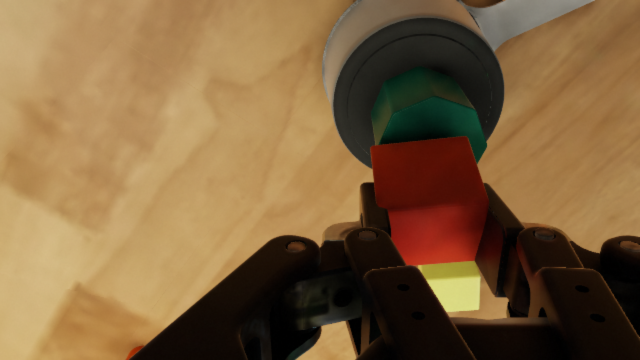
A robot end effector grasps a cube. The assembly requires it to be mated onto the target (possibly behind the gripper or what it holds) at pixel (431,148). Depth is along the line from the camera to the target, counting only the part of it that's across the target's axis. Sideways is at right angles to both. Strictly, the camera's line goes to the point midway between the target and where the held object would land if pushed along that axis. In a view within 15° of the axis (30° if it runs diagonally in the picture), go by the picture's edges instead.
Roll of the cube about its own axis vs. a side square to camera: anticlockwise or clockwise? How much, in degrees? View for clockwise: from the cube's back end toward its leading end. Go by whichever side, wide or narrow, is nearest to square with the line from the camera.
8 deg clockwise
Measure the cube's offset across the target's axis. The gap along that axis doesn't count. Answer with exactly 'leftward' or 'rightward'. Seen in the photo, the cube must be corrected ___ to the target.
rightward
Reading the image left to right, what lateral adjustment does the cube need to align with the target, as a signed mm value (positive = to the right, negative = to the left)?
+6.8 mm
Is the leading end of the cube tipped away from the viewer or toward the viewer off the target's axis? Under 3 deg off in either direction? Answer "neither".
toward
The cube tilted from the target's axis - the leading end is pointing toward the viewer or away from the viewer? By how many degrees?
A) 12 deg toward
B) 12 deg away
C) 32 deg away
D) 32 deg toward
A
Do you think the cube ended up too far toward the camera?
No
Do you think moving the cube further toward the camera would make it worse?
No
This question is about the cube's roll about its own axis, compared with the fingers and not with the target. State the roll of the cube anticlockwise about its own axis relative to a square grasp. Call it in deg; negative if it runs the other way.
7
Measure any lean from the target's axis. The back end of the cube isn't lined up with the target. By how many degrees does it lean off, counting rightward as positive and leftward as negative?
-4°
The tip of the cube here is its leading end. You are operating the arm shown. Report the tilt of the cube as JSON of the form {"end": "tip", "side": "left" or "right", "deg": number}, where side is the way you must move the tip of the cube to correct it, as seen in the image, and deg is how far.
{"end": "tip", "side": "left", "deg": 4}
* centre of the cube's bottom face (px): (418, 170)
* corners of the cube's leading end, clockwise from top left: (369, 144), (467, 133), (463, 194), (375, 202)
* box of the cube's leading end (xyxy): [369, 133, 467, 202]
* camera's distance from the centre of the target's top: 18.1 cm
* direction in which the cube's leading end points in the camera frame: [0.02, -0.66, 0.75]
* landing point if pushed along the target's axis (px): (417, 165)
